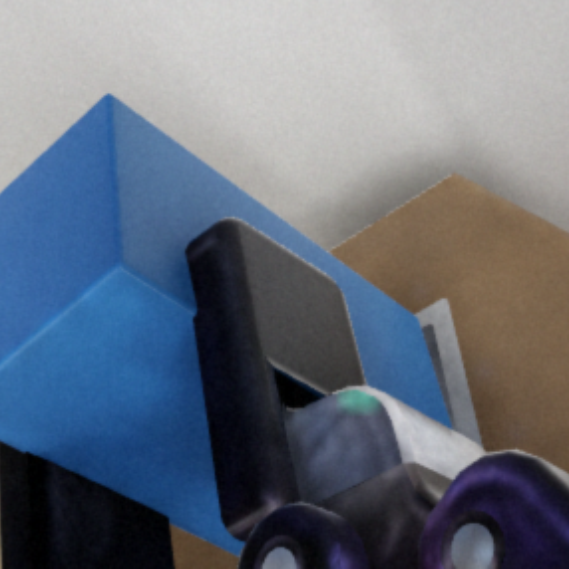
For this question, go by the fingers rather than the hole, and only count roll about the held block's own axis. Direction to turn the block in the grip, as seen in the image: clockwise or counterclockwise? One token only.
clockwise
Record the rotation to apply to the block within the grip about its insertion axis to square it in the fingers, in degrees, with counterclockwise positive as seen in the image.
-3°
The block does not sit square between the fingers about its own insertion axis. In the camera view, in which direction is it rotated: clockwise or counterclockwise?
Counterclockwise
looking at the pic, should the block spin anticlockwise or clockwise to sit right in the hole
clockwise
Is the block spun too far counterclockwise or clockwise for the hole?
Counterclockwise
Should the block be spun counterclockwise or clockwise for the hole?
Clockwise
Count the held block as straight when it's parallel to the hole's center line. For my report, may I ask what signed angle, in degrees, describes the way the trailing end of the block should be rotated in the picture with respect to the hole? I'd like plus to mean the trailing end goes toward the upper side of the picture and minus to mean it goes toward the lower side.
+3°
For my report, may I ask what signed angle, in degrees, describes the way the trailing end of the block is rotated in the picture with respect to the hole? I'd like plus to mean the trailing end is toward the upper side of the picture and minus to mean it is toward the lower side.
-3°
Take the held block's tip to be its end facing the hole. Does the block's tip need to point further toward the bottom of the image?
Yes
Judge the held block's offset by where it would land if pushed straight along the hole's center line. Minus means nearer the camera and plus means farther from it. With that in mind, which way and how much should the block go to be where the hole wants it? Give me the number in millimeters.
+4.2 mm
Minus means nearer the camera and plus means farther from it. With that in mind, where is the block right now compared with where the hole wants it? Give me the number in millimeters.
-4.2 mm
